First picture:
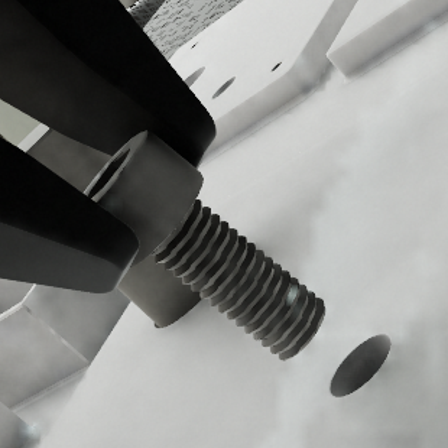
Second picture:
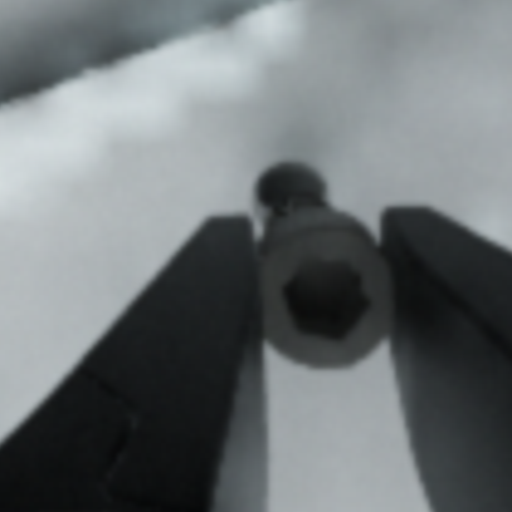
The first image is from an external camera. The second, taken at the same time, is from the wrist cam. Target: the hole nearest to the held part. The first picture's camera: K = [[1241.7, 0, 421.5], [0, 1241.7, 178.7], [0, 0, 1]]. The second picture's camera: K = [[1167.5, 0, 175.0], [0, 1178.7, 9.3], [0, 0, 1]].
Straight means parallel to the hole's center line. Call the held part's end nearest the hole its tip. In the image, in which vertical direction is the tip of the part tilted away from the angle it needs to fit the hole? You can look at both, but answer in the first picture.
Up

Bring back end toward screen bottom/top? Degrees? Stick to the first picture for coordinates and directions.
Toward screen top, 5°

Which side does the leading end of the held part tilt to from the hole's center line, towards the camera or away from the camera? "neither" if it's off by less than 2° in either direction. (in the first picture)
neither

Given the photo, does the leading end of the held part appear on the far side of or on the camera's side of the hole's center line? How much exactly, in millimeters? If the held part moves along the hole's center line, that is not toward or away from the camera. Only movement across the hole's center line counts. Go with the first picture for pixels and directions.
1.4 mm to the far side

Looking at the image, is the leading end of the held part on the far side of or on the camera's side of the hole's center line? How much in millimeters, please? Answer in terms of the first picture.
1.4 mm to the far side
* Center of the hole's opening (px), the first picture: (359, 364)
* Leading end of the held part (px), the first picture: (304, 331)
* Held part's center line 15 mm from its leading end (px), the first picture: (202, 250)
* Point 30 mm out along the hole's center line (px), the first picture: (174, 183)
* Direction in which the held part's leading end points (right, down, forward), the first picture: [0.71, 0.63, 0.33]
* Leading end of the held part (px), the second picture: (299, 227)
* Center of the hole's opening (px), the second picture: (290, 200)
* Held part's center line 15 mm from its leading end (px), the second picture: (311, 260)
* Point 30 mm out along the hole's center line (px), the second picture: (289, 245)
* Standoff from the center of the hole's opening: 7.2 mm
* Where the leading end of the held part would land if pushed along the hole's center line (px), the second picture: (299, 217)
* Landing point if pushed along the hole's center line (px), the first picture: (345, 372)

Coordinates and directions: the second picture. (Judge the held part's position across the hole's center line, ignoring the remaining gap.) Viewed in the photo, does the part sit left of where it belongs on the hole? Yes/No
No

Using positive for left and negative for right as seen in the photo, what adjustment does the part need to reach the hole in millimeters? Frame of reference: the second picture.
+1.0 mm

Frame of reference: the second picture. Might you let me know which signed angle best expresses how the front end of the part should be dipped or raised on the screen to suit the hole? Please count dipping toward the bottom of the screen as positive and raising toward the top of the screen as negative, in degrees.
+3°

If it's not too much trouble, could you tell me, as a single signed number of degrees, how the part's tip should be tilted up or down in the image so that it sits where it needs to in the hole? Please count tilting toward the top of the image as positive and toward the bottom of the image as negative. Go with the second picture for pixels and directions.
-3°
